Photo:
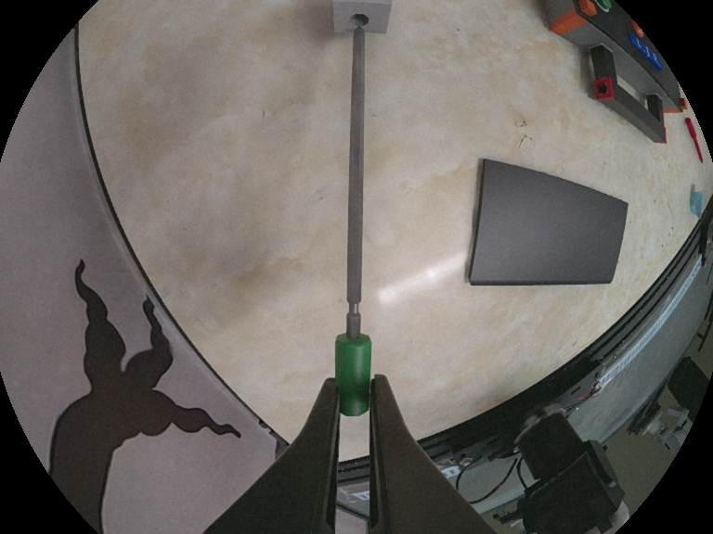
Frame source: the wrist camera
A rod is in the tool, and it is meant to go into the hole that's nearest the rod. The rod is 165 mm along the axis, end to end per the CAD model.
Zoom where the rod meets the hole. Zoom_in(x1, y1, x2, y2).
zoom_in(300, 0, 400, 100)
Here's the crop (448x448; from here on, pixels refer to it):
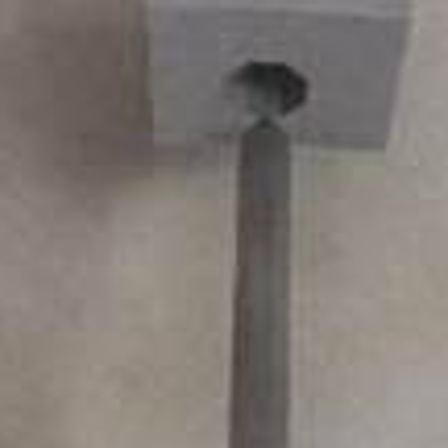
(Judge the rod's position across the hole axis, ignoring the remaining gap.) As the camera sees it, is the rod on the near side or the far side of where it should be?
the far side
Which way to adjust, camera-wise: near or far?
Near.
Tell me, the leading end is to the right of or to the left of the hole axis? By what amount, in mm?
Right, 0.1 mm
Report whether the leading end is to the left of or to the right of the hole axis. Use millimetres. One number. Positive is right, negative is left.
0.1
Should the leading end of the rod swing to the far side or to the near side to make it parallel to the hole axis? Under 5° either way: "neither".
neither
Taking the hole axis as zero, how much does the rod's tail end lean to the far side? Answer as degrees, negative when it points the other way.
-0.6
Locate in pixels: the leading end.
(265, 122)
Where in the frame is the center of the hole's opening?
(265, 90)
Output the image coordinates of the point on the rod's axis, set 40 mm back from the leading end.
(259, 406)
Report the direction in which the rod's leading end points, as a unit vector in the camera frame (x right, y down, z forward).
[0.02, -1.00, -0.08]
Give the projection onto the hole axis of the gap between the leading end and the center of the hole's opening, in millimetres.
3.6 mm
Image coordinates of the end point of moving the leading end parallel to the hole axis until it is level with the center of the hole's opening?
(265, 102)
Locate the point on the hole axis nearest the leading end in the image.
(264, 110)
